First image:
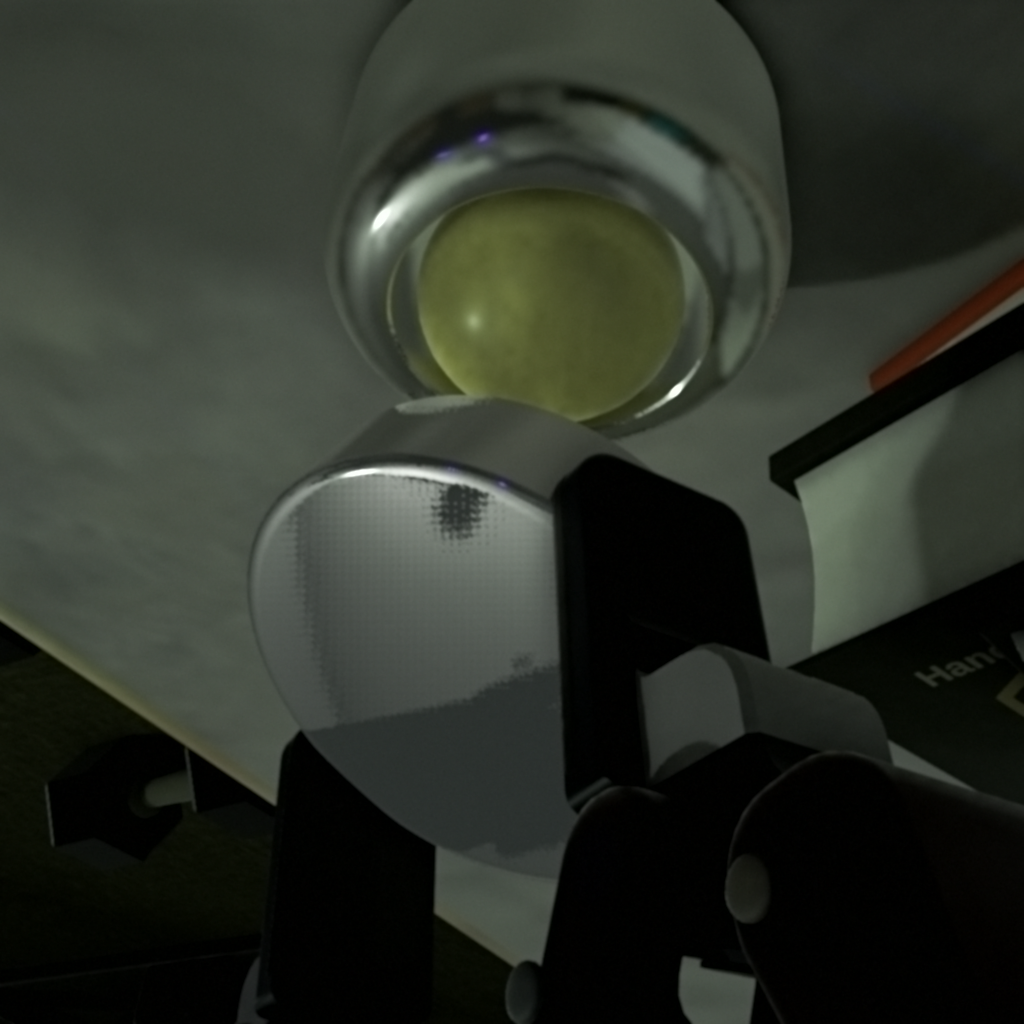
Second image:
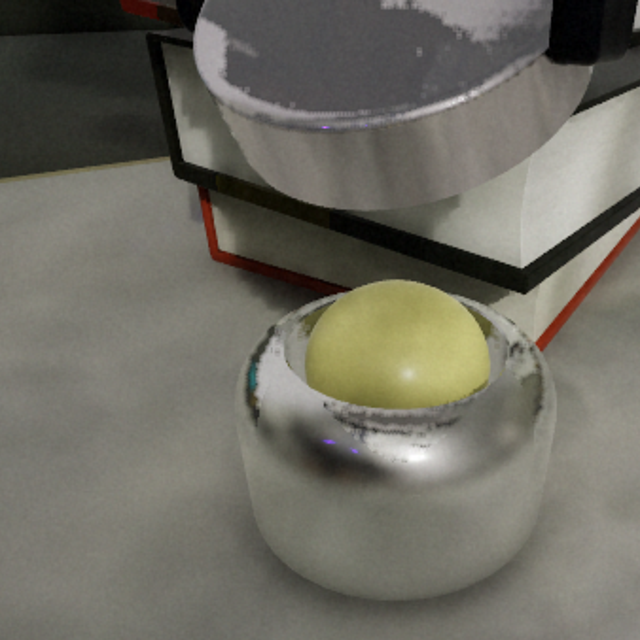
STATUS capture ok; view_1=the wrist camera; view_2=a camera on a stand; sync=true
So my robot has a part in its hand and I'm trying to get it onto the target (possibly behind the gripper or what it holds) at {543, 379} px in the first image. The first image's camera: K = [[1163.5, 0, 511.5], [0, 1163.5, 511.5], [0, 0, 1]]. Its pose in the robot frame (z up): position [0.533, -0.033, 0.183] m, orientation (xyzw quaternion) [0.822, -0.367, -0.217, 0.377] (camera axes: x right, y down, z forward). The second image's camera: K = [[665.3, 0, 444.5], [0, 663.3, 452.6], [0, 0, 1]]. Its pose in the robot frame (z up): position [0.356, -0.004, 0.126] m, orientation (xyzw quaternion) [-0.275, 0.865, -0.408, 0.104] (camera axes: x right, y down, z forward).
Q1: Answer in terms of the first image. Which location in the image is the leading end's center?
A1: (518, 618)
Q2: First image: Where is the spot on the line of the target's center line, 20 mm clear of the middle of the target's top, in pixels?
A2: (533, 482)
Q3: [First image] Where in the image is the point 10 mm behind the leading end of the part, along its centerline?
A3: (482, 666)
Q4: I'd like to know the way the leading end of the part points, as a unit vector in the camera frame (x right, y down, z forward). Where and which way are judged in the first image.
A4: [0.44, -0.51, 0.74]
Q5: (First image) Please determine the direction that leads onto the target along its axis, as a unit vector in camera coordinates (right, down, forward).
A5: [0.08, -0.78, 0.62]
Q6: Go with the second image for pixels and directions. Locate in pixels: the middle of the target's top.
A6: (398, 292)
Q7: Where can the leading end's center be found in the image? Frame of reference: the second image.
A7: (406, 73)
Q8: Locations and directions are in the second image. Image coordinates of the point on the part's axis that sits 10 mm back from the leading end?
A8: (392, 14)
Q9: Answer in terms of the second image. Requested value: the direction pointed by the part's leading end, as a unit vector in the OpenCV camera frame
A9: [0.18, 0.43, 0.88]
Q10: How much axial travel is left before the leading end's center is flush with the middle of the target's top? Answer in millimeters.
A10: 42 mm
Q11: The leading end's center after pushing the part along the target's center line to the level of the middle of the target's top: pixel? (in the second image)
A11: (405, 293)
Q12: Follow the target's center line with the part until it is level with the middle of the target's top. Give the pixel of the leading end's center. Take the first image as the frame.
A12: (539, 387)
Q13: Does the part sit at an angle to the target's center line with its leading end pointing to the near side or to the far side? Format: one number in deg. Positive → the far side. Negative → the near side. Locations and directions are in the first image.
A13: +15
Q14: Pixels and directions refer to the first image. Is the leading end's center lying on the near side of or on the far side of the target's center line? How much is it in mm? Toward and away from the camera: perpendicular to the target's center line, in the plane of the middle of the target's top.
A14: 2 mm to the far side
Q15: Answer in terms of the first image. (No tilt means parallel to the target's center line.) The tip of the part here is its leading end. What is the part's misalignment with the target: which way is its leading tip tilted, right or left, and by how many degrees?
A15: Right, 23 degrees
